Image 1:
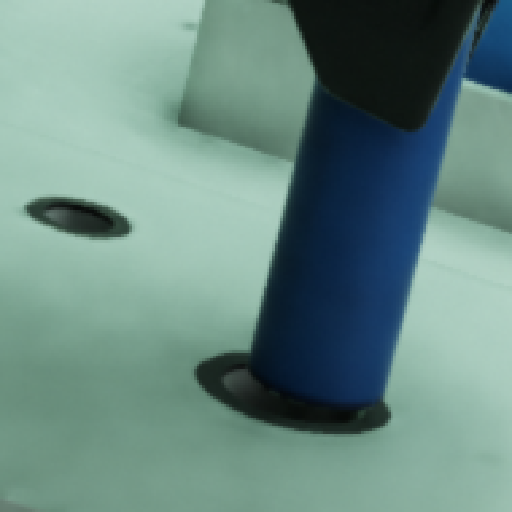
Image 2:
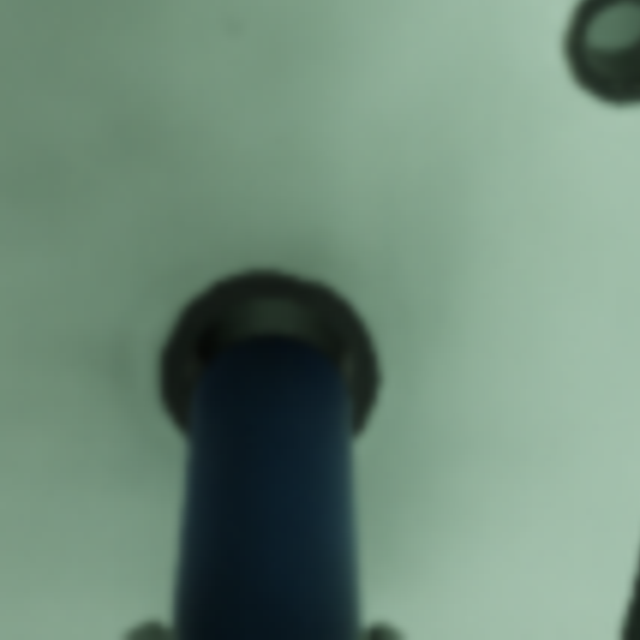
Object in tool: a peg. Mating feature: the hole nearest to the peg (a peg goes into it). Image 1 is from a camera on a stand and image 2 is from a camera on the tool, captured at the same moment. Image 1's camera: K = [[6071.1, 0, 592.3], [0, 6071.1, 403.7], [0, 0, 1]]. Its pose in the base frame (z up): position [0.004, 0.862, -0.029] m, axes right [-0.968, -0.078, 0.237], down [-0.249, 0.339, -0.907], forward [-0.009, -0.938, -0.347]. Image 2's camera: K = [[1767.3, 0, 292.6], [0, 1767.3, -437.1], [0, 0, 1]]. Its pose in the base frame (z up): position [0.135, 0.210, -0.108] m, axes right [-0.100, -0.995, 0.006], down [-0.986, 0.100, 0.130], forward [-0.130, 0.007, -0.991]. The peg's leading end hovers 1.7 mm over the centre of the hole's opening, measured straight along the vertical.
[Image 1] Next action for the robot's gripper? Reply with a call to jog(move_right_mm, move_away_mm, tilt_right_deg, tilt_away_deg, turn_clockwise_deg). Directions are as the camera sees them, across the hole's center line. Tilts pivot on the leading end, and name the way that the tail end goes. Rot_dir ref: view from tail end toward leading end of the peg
jog(-2.0, 0.2, 0, 0, 0)
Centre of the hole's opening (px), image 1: (294, 392)
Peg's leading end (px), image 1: (314, 383)
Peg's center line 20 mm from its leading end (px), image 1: (354, 221)
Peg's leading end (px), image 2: (271, 404)
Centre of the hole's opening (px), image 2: (270, 376)
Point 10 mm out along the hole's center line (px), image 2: (269, 438)
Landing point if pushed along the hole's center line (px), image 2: (271, 394)
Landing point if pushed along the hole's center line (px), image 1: (311, 397)
